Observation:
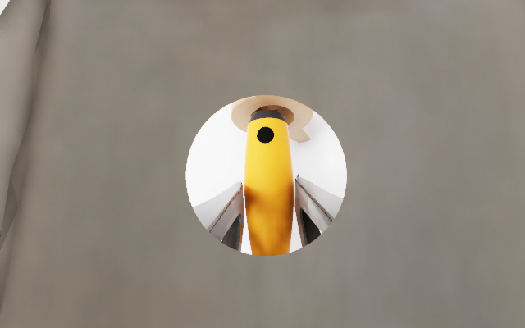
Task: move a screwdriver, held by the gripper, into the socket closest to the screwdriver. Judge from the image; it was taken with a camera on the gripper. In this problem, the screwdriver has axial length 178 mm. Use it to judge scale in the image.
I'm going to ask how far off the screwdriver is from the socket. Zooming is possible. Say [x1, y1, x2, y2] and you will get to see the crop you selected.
[110, 20, 350, 260]
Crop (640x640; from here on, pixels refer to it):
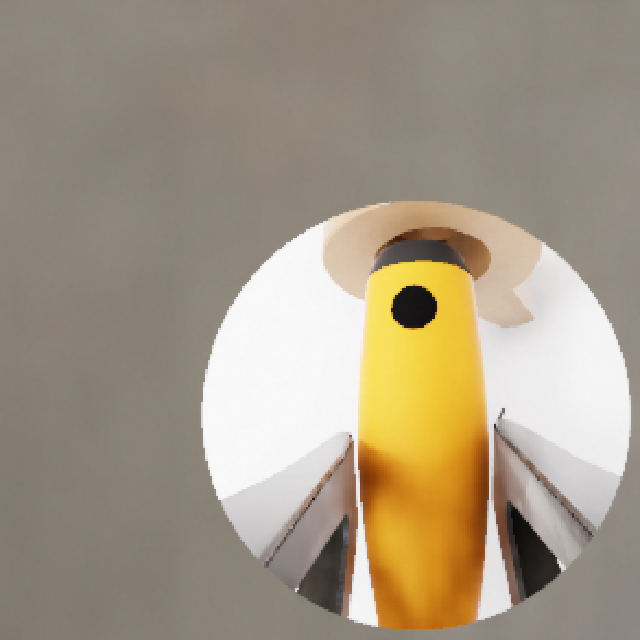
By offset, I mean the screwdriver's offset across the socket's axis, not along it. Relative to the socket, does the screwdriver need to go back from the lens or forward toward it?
Back from the lens, 10.0 mm.
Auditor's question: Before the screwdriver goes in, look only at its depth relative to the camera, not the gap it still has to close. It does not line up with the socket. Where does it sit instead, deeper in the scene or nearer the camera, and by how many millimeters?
Nearer the camera, 10.0 mm
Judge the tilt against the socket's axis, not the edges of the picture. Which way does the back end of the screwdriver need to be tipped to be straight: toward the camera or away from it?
The back end needs to be tipped toward the camera.
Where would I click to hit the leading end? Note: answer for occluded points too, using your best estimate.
(418, 256)
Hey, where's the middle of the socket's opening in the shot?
(431, 263)
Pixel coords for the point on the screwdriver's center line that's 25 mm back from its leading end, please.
(421, 369)
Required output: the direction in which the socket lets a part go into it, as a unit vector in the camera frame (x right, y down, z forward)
[-0.02, -0.94, 0.33]
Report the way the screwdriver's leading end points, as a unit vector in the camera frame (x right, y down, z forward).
[-0.02, -0.97, 0.23]
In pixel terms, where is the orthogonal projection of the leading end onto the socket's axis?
(432, 279)
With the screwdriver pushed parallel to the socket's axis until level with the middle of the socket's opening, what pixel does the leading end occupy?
(418, 240)
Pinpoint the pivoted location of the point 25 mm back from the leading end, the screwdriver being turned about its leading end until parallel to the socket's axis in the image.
(422, 365)
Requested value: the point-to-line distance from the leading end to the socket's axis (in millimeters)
10.4
